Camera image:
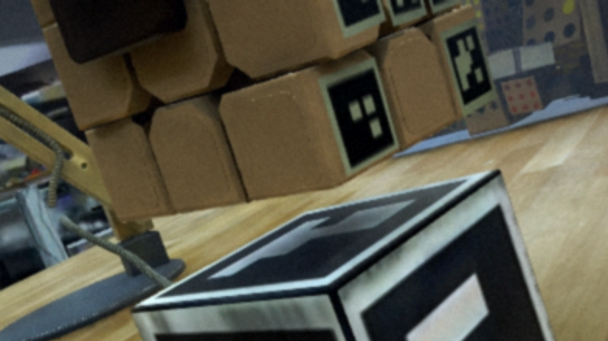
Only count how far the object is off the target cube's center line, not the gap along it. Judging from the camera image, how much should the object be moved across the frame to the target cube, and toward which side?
5 mm toward the left

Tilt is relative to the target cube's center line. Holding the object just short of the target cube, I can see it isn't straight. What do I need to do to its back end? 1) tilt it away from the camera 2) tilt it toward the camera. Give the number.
1

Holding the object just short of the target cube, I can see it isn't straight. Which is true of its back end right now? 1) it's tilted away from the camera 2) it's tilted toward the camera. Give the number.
2

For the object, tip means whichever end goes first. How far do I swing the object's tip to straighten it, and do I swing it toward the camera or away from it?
3.0°, toward the camera

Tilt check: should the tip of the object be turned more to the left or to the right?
right

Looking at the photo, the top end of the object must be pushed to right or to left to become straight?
left
